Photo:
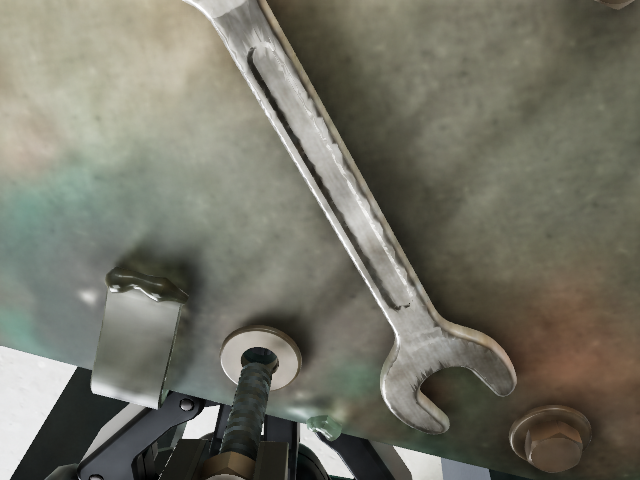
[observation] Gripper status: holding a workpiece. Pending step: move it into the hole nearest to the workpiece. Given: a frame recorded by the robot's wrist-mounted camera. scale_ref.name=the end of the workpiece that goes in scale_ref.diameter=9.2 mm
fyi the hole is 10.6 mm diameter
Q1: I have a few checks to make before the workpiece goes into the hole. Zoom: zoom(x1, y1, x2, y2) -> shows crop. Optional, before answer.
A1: zoom(190, 310, 340, 460)
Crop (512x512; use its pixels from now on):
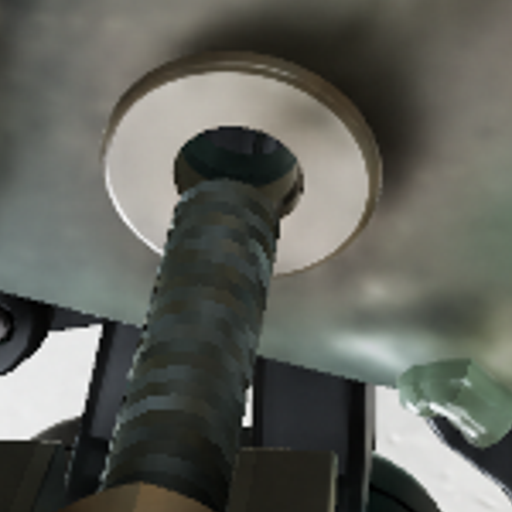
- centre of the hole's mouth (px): [238, 177]
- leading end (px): [227, 219]
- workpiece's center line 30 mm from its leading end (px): [170, 467]
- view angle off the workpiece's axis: 36.3°
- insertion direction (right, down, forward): [0.07, -0.48, 0.87]
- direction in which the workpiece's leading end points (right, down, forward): [0.05, -0.40, 0.91]
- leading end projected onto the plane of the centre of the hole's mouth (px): [233, 193]
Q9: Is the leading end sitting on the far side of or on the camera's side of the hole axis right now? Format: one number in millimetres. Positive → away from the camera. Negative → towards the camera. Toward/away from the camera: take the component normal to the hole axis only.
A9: 2
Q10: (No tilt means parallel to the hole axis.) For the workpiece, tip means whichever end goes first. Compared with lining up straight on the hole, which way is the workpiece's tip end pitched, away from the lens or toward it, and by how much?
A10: Away from the lens, 5.3°
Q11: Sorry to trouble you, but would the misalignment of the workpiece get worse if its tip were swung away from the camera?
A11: Yes
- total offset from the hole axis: 2 mm
